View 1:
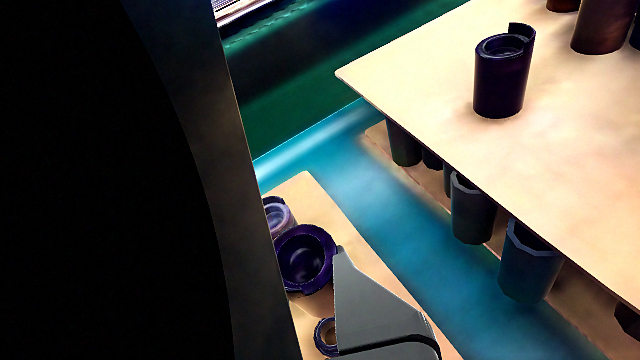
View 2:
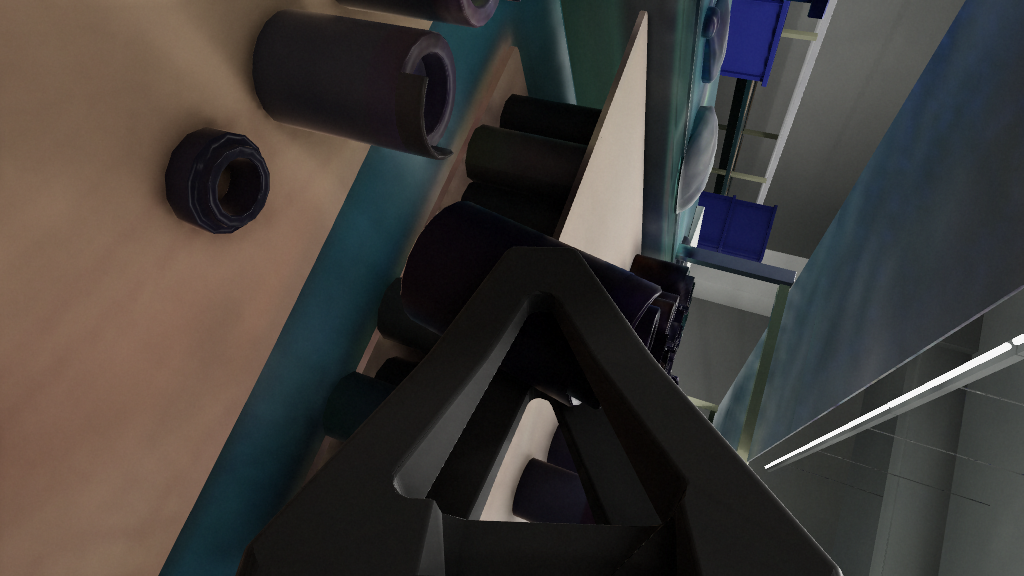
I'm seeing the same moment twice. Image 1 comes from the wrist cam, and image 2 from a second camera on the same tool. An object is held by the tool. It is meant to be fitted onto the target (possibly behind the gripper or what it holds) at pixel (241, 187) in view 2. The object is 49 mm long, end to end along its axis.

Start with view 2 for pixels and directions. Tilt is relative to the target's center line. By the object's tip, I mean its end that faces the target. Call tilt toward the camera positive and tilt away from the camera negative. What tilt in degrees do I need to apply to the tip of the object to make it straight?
+5.5°
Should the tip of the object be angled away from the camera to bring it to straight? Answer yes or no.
no
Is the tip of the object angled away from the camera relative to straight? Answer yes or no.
yes
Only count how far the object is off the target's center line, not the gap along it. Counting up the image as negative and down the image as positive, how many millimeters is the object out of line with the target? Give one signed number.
+4.1 mm
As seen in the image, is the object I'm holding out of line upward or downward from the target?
downward
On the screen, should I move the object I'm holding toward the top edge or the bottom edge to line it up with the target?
top
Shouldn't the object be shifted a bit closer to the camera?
Yes
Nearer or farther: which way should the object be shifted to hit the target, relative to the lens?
Nearer
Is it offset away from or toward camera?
Away
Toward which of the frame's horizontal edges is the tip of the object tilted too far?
Toward the top edge
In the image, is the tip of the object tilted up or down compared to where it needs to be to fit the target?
up
